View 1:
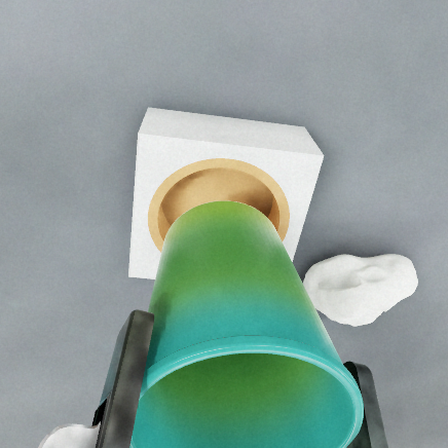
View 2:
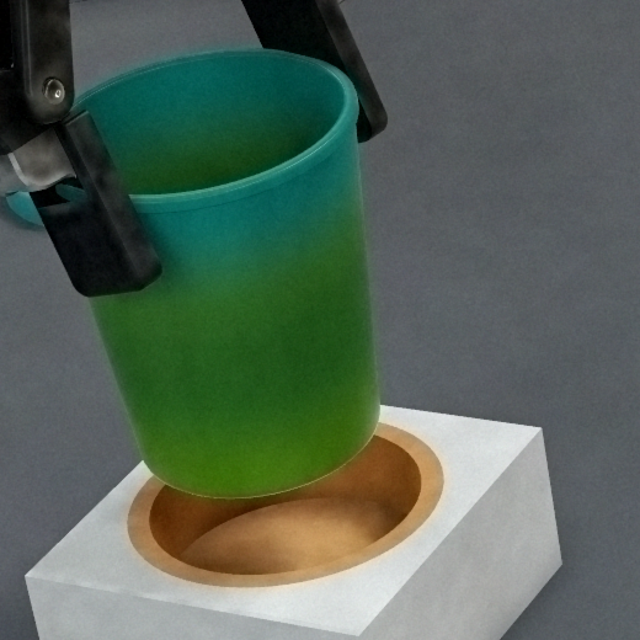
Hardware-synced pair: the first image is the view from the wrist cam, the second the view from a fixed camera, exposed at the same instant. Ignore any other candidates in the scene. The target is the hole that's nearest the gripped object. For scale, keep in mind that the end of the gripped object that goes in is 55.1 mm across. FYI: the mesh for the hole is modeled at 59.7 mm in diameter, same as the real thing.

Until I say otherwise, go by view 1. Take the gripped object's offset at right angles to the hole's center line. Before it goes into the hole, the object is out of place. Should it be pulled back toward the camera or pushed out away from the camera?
Pulled back
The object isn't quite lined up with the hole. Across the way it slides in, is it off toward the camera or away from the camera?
away
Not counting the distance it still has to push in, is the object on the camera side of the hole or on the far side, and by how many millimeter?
On the far side, 2.4 mm.
